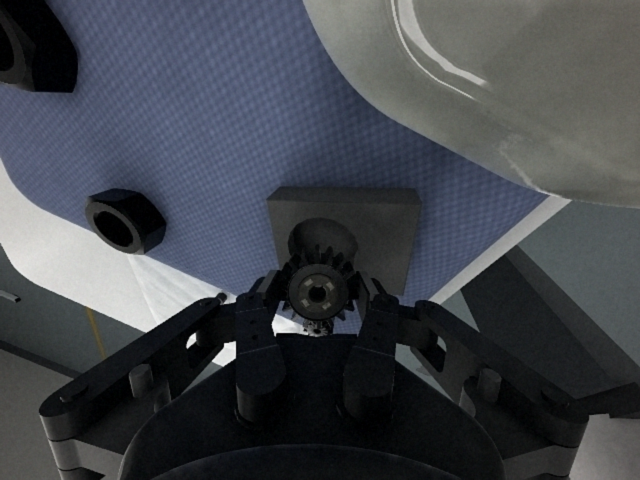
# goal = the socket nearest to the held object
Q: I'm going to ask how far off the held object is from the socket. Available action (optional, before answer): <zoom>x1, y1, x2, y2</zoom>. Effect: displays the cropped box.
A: <zoom>240, 160, 390, 310</zoom>
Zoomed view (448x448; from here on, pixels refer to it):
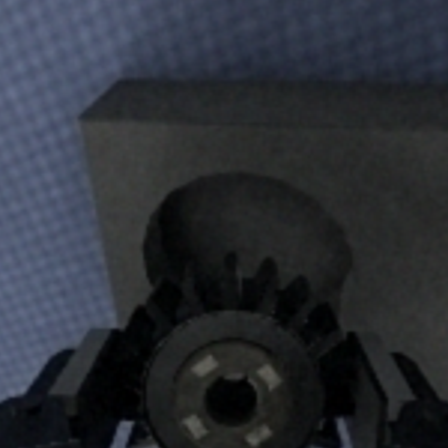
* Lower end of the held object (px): (233, 359)
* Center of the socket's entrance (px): (245, 268)
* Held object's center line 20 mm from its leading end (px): (232, 395)
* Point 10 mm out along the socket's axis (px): (237, 292)
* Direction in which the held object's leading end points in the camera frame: [0.00, -0.19, 0.98]
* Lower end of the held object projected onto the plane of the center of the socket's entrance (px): (247, 312)
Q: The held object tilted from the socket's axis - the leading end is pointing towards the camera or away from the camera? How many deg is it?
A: Away, 23 degrees
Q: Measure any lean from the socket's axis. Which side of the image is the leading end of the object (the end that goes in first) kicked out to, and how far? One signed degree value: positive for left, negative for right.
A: 5°
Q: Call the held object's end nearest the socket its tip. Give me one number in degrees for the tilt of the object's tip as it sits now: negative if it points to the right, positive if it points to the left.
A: +5°
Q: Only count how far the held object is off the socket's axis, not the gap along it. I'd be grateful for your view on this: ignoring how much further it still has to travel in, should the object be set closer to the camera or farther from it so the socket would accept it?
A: closer
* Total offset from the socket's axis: 14 mm
